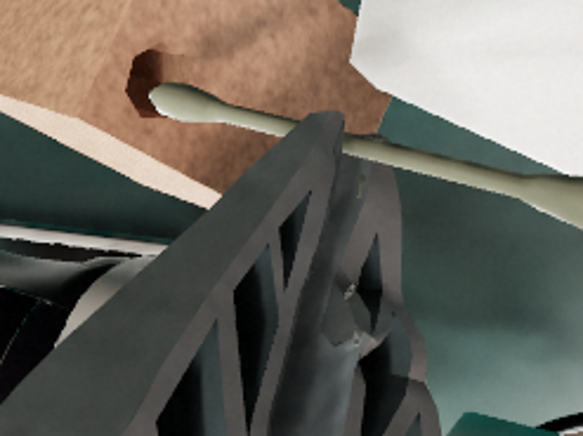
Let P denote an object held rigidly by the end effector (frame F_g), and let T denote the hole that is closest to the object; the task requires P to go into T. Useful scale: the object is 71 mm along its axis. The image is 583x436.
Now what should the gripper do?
Shift the object 5.8 mm to the far side. Then slide it straight in.
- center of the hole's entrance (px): [158, 81]
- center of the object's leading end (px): [155, 95]
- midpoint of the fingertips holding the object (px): [348, 125]
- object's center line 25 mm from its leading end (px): [287, 128]
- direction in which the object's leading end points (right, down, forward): [-0.55, -0.18, 0.82]
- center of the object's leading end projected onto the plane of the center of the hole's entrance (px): [119, 85]
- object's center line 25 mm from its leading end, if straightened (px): [285, 128]
